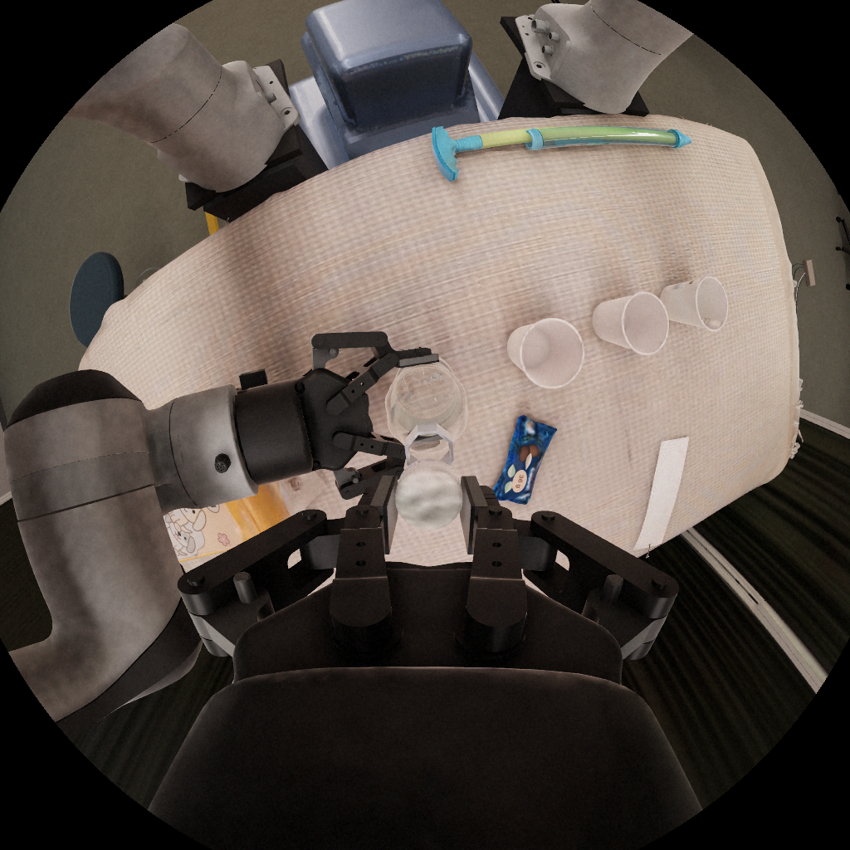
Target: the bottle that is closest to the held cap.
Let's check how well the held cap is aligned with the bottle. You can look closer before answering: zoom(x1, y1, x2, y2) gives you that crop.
zoom(370, 380, 520, 530)
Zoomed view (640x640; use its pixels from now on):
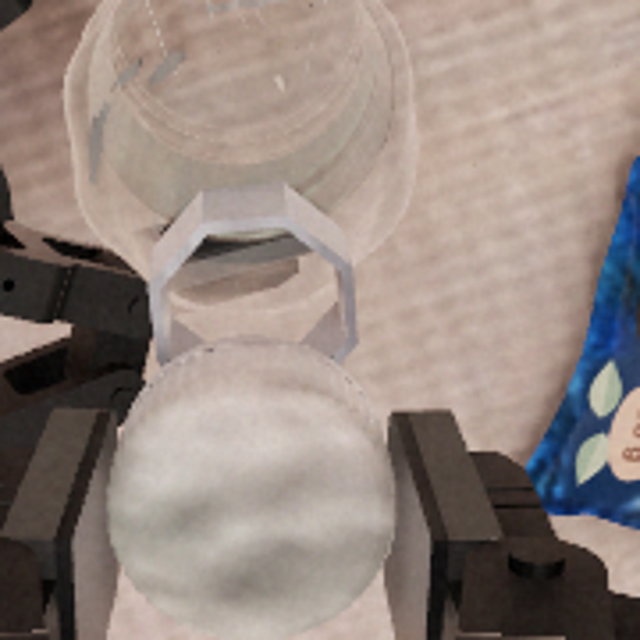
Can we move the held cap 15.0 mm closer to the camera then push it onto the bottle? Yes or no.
No. Swing the held cap's back end 7° farther from the camera, pivoting on its leading end. Then make that move, and slide it straight on.
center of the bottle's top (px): (253, 315)
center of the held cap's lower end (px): (252, 462)
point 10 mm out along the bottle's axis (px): (255, 349)
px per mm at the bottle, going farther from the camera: 7.7
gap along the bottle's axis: 8.9 mm
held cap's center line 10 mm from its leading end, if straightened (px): (254, 504)
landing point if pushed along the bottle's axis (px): (250, 427)
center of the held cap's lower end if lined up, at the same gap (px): (255, 345)
